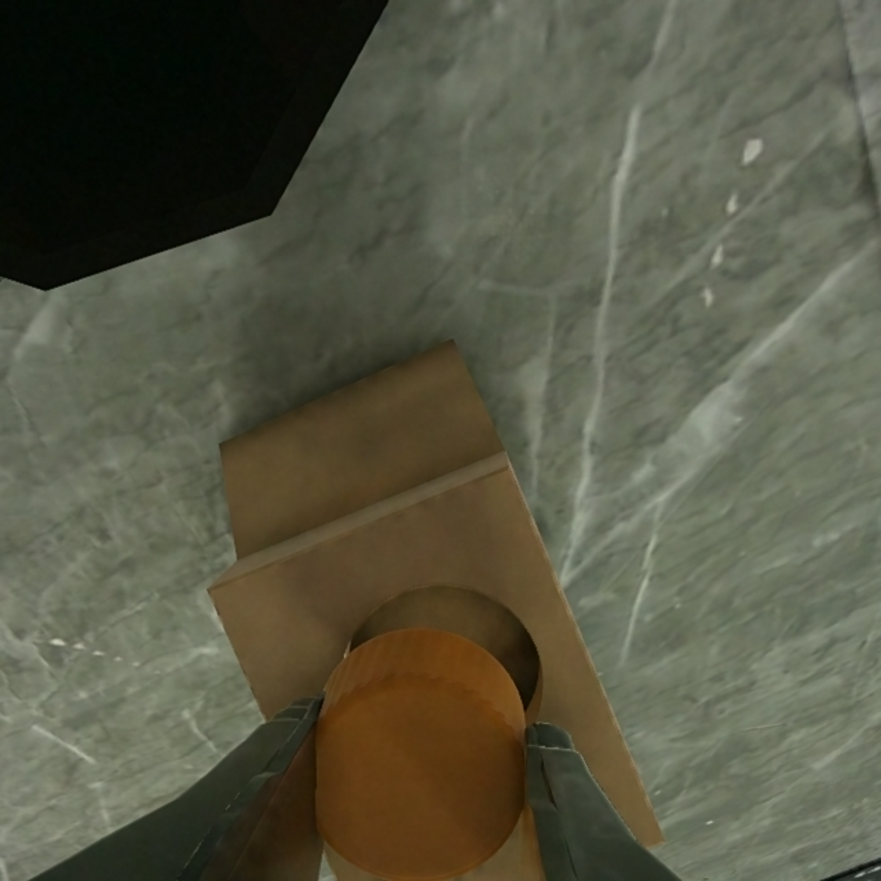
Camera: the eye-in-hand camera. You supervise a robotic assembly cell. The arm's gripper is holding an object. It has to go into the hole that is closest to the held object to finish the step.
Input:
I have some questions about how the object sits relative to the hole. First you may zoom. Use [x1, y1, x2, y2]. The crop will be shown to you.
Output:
[260, 430, 680, 850]
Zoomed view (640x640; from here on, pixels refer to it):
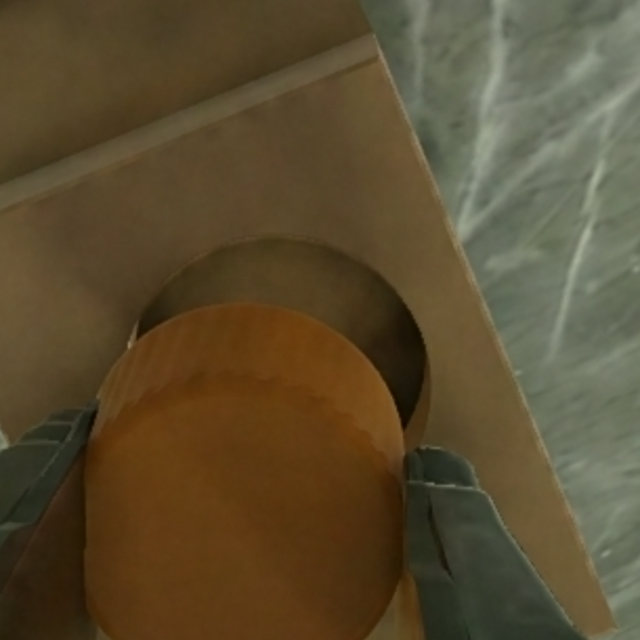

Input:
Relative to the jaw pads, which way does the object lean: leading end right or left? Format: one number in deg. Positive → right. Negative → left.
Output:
-1

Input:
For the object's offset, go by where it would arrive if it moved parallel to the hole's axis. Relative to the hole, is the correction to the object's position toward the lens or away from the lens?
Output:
Toward the lens

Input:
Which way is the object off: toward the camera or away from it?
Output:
Away from the camera, 2.9 mm.

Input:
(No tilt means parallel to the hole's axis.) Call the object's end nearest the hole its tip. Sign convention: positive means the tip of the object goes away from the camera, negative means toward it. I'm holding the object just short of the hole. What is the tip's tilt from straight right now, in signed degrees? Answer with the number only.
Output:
-5

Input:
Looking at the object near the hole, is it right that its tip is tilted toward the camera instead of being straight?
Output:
Yes
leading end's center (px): (245, 453)
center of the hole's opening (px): (276, 386)
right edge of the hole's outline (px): (430, 405)
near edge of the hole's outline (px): (295, 236)
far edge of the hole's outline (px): (258, 533)
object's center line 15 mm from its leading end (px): (234, 537)
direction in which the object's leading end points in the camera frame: [0.04, -0.18, 0.98]
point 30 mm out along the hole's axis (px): (264, 514)
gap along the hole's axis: 10.4 mm
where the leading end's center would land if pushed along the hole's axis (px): (250, 413)
